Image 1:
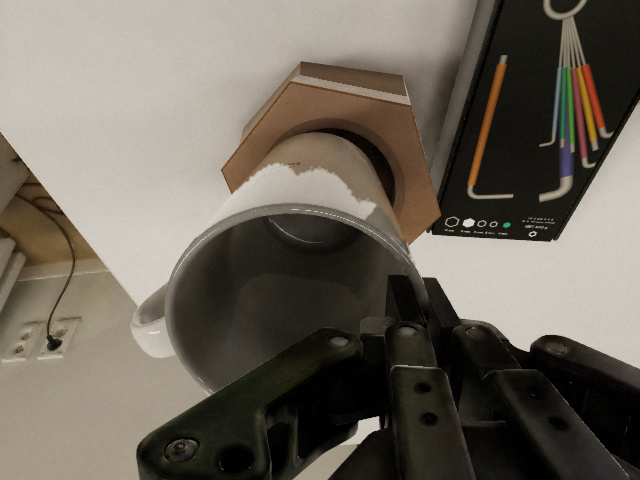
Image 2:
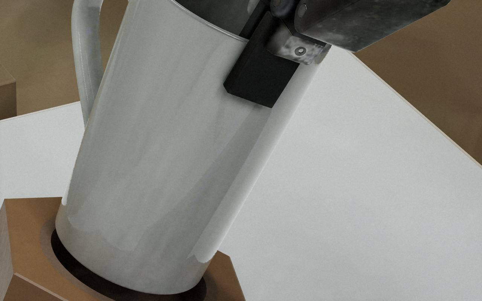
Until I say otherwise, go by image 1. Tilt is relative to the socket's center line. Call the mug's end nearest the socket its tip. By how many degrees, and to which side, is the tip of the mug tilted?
4° to the left

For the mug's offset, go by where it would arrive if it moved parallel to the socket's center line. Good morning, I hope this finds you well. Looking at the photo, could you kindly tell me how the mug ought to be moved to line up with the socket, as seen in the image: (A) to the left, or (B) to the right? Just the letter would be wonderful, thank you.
B
